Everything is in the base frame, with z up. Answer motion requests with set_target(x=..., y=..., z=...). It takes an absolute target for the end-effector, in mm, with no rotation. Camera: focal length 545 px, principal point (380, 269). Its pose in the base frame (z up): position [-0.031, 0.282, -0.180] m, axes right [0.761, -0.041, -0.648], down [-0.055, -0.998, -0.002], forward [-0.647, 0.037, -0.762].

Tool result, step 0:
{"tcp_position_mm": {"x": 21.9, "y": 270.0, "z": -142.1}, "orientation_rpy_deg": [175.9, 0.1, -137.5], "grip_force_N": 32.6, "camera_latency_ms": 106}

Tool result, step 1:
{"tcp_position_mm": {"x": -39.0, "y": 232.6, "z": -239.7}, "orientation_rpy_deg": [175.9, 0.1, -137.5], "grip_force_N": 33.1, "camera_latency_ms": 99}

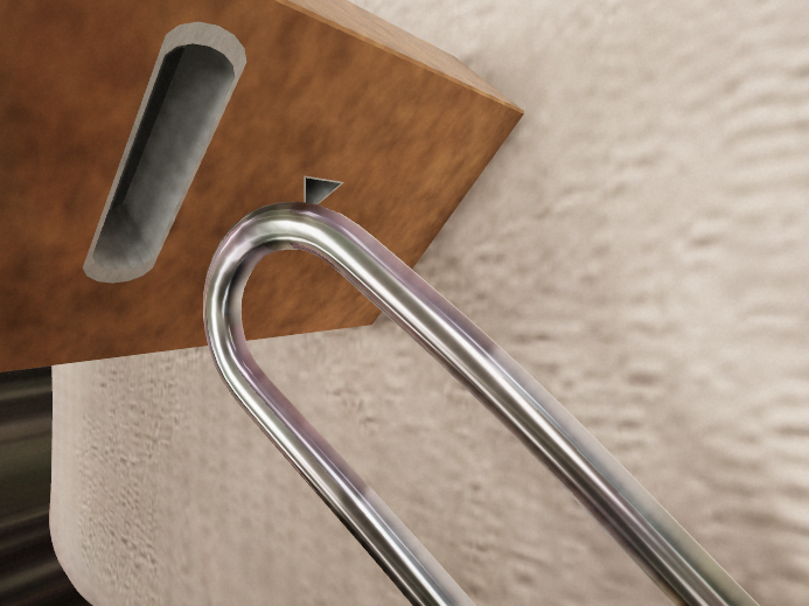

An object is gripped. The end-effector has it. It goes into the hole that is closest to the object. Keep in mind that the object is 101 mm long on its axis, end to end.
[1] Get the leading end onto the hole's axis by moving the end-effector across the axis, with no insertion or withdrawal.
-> set_target(x=-37.7, y=233.9, z=-236.0)
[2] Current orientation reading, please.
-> [175.9, 0.1, -137.5]
